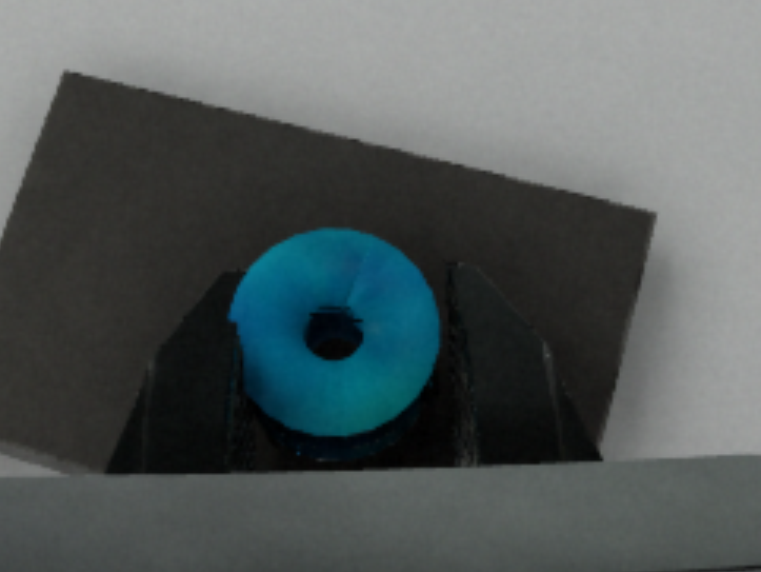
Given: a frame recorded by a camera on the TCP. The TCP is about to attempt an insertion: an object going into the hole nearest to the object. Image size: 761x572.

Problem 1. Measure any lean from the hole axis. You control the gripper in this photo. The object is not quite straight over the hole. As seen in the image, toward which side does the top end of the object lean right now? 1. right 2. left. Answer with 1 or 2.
1

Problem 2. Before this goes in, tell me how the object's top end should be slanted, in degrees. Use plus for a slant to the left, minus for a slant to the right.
+4°

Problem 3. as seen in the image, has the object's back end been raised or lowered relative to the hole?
it's been lowered.
